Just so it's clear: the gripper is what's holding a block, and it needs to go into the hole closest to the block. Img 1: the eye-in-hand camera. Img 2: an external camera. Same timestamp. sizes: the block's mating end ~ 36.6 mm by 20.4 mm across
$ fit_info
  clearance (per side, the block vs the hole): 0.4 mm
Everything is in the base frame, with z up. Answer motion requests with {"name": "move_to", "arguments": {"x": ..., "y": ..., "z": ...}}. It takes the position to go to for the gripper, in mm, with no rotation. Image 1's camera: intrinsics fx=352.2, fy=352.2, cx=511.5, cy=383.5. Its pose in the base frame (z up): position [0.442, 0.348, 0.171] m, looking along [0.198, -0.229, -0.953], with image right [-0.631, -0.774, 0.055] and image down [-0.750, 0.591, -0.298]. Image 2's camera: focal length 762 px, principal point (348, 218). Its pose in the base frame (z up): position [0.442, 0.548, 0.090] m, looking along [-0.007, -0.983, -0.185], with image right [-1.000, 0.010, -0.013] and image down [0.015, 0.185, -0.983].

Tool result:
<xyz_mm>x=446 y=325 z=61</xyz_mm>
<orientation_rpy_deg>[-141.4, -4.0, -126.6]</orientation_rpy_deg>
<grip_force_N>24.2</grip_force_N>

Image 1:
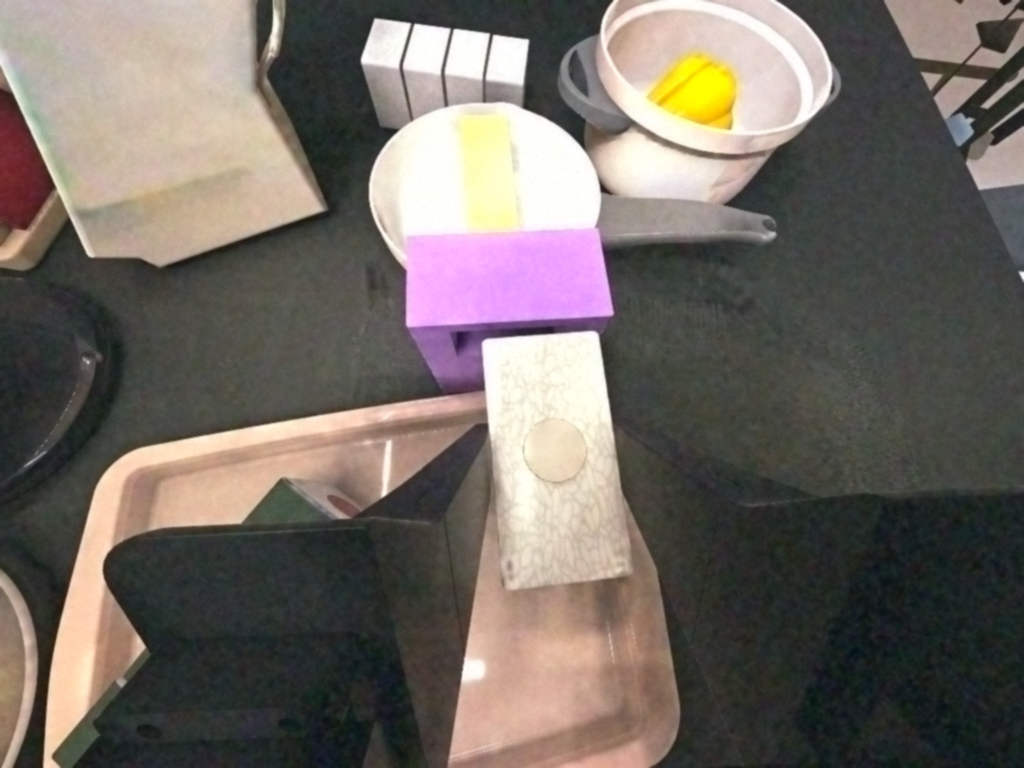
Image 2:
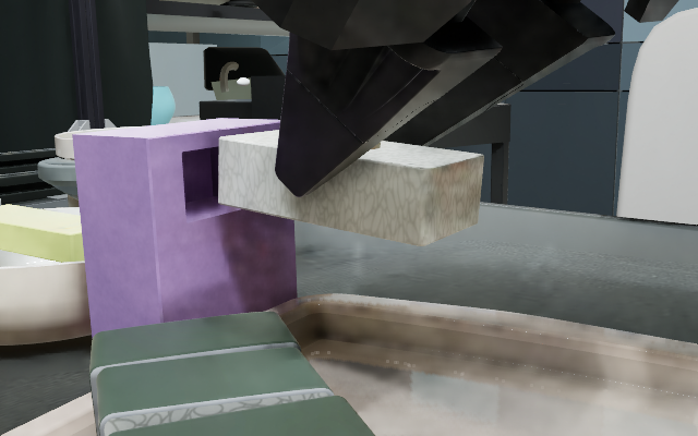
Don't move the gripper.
{"name": "move_to", "arguments": {"x": 446, "y": 325, "z": 61}}
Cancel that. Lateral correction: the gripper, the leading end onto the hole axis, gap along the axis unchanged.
{"name": "move_to", "arguments": {"x": 451, "y": 333, "z": 57}}
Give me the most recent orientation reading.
[-141.4, -4.0, -126.6]
